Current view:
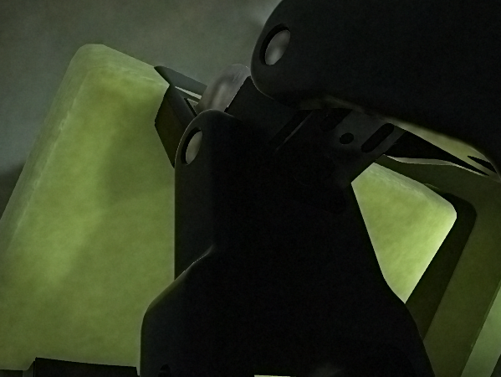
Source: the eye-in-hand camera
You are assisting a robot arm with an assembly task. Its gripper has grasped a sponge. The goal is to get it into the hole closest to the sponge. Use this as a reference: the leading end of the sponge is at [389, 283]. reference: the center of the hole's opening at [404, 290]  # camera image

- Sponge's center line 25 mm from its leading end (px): [336, 270]
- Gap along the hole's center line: 4.7 mm
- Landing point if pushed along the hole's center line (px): [398, 284]

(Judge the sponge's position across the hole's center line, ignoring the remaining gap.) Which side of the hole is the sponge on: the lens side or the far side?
the far side

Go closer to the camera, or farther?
Closer.

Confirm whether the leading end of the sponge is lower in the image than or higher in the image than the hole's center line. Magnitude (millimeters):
Higher, 1.8 mm

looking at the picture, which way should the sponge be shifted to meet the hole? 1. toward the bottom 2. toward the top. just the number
1

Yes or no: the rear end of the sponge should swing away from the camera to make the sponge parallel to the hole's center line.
No

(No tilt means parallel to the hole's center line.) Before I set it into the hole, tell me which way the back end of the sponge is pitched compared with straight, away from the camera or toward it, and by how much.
Away from the camera by 4°

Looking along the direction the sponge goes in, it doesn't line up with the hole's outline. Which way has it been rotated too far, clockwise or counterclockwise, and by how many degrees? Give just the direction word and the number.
clockwise 8

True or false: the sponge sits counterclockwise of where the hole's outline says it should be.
False.
